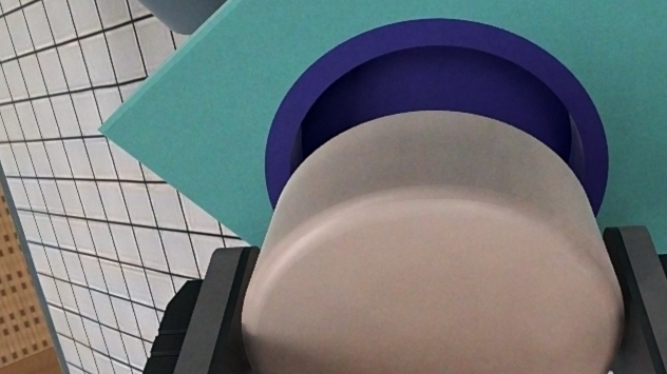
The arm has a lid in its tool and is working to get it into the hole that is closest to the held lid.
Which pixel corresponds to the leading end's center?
(435, 252)
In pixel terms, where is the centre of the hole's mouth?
(439, 186)
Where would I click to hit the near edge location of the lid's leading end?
(430, 108)
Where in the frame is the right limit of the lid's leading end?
(592, 247)
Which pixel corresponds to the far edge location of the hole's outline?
(442, 294)
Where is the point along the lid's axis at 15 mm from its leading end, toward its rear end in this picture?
(436, 305)
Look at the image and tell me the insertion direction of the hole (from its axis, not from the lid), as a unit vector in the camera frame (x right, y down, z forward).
[-0.06, -0.57, 0.82]
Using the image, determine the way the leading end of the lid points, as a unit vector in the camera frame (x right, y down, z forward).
[-0.05, -0.58, 0.81]
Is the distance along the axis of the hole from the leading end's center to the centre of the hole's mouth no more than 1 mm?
no
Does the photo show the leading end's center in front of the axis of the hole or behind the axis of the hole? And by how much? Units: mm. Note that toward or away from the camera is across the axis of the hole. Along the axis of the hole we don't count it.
behind, 1 mm
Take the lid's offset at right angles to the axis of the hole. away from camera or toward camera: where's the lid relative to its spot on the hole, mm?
away from camera, 1 mm
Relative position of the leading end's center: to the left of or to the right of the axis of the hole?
left
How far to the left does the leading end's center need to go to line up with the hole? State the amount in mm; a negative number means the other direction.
-1
